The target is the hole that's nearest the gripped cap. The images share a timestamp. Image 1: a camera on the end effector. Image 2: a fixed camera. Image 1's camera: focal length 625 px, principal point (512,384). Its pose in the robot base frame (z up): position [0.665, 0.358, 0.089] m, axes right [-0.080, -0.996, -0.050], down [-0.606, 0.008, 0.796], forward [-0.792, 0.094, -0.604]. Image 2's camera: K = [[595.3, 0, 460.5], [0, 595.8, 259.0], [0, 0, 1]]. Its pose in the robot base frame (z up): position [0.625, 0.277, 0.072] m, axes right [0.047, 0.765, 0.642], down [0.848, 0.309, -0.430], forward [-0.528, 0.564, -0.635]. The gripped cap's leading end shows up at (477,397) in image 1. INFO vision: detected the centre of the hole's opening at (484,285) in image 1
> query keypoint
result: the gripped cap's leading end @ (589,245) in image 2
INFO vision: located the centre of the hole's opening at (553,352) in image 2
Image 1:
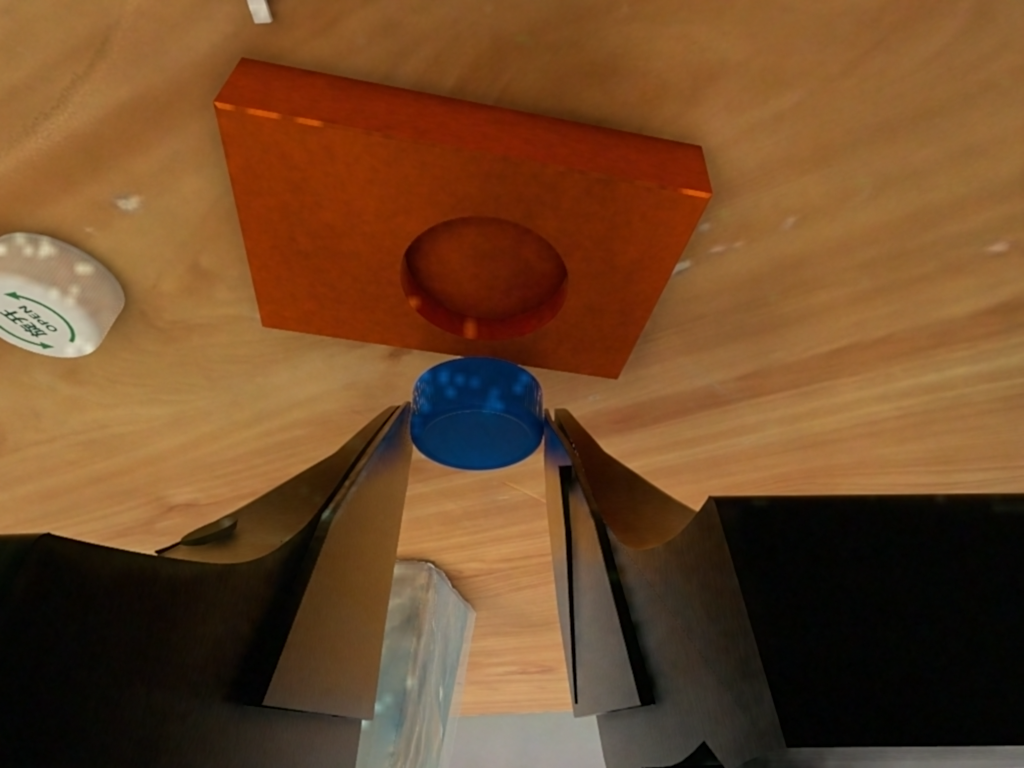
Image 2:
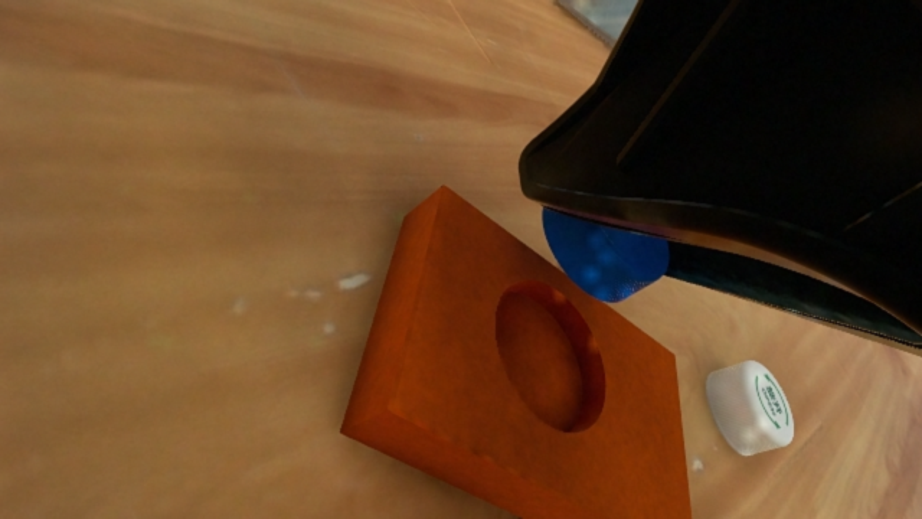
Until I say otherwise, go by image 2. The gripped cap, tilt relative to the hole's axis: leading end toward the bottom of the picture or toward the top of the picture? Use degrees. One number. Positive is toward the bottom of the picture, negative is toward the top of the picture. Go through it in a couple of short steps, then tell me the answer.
Leading end at (589,245)
10 mm back along its center line: (621,223)
If it were straight, that would be at (623,225)
The difference has a component of 2.2 px toward the top of the picture
At about 4.41 px/mm, that's 2.2 / 4.41 = 0.5 mm
Its back end leans asin(0.5 / 10) = 3° that way, so its leading end points toward the bottom of the picture
Answer: 3
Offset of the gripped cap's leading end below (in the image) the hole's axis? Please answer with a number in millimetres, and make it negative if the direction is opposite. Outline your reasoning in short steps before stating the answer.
Leading end at (589,245), hole at (553,352)
Gap along the axis ≈ 12.5 mm
Pushed straight in, it lands at (550,267)
Its miss has a component of 77.1 px toward the top of the picture
Scale that way ≈ 4.23 px/mm
Offset = 77.1 / 4.23 = 18.2 mm
Answer: -18.2
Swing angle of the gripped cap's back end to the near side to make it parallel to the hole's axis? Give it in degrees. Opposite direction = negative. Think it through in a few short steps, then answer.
Leading end at (589,245)
10 mm back along its center line: (621,223)
If it were straight, that would be at (623,225)
The difference has a component of 1.0 px to the near side
At about 1.94 px/mm, that's 1.0 / 1.94 = 0.5 mm
Its back end leans asin(0.5 / 10) = 3° that way, so its leading end points to the far side
Answer: -3
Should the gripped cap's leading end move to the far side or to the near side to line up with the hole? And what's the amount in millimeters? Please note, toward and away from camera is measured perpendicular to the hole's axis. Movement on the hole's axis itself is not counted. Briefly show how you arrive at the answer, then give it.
Image 2: leading end at (589,245), hole at (553,352)
Image 1: leading end at (477,397), hole at (484,285)
Let g be the gap along the axis, d the offset away from image 2's camera, and s the offset downward in image 2
s ≈ -18.2 mm
In image 2 it looks 18.4 mm out along the axis: 0.81 g + 0.59 d + 0.05 s = 18.4
In image 1 it looks 1.4 mm across the axis (right is positive): -0.72 d - 0.69 s = 1.4
Solving: g = 12.6 mm, d = 15.5 mm
Answer: 15.5 mm to the near side
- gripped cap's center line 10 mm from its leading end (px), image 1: (477,433)
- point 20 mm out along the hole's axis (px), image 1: (476,356)
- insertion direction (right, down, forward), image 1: [0.05, -0.80, 0.60]
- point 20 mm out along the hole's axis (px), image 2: (625,320)
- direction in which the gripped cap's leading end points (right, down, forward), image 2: [-0.59, 0.46, 0.66]
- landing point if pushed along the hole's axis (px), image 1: (482,356)
